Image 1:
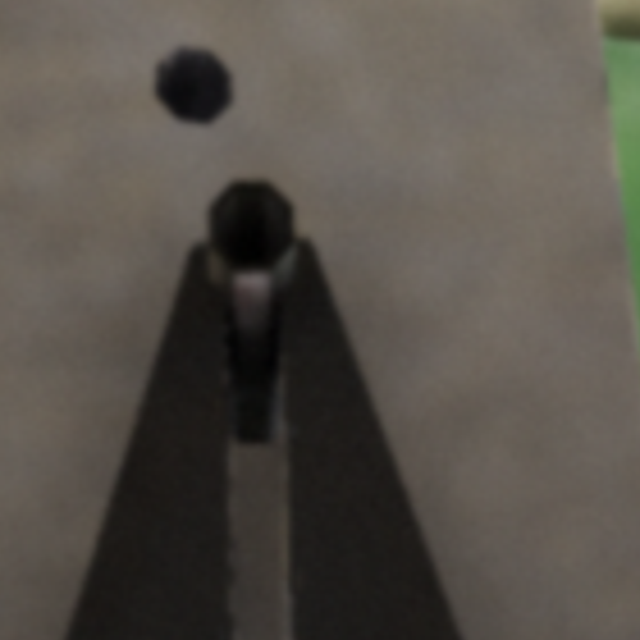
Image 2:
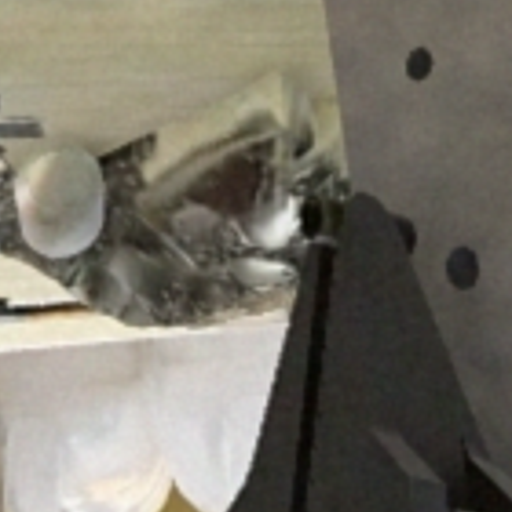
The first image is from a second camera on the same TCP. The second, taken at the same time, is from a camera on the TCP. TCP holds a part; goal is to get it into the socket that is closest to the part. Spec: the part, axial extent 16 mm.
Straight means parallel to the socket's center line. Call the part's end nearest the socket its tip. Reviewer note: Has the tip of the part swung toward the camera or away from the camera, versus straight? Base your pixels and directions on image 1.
The tip has swung 6° away from the camera.
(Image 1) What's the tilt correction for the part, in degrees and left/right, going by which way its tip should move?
10° left
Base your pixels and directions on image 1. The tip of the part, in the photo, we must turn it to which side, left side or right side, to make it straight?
left
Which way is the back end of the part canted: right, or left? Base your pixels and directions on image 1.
It's canted left.
